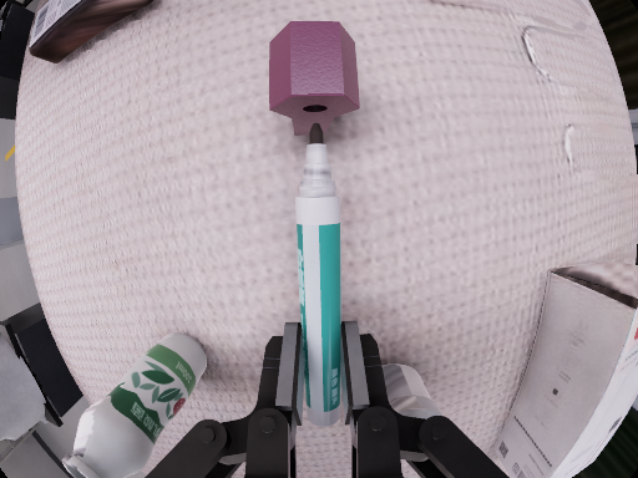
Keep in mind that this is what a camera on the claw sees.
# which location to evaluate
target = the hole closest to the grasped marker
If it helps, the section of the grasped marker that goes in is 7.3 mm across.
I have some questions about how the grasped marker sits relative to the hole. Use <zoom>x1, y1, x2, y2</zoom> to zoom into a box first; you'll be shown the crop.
<zoom>250, 80, 380, 210</zoom>
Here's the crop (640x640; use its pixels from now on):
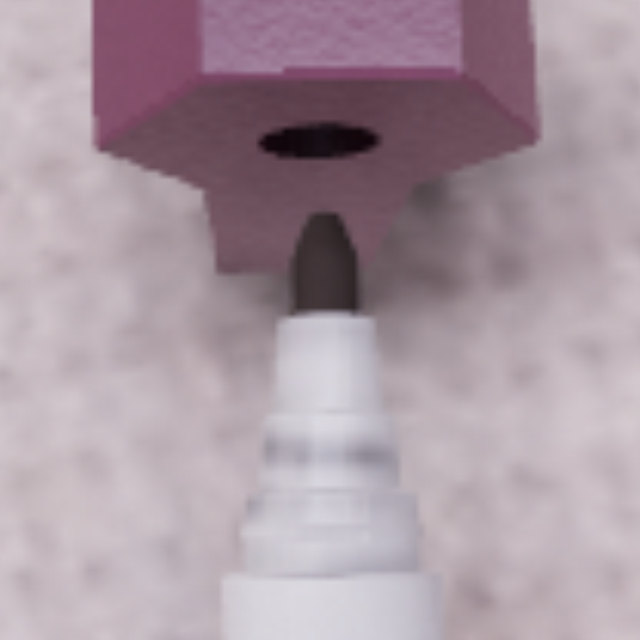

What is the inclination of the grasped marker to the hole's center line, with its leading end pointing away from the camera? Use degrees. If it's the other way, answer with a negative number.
1
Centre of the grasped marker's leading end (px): (323, 213)
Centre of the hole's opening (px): (319, 142)
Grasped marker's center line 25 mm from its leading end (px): (332, 550)
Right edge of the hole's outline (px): (380, 140)
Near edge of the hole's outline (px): (318, 124)
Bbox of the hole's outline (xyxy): [258, 123, 380, 158]
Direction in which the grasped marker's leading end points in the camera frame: [-0.03, -0.99, -0.17]
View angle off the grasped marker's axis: 75 degrees

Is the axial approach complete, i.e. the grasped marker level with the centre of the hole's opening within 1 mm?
No
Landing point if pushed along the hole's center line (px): (321, 151)
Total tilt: 1 degree
